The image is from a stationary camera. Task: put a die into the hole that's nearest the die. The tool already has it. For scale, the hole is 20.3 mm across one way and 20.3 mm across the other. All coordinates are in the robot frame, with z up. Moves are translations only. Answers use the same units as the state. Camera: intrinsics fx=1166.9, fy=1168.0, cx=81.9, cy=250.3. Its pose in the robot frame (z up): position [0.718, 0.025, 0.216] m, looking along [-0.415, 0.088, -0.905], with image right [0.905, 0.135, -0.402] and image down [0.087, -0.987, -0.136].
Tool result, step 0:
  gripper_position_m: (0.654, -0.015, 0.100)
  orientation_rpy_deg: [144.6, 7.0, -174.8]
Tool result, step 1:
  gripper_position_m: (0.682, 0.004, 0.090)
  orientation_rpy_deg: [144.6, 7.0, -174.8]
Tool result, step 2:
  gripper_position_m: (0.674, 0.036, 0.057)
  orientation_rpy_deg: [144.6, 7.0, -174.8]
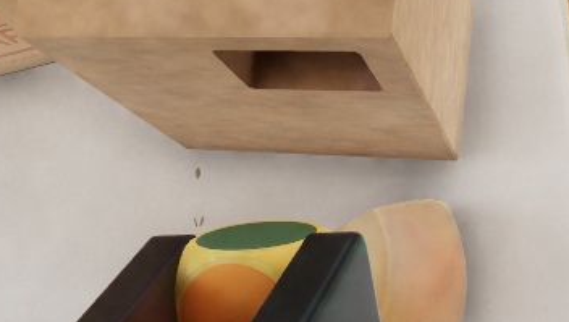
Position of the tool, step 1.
(0.682, 0.004, 0.090)
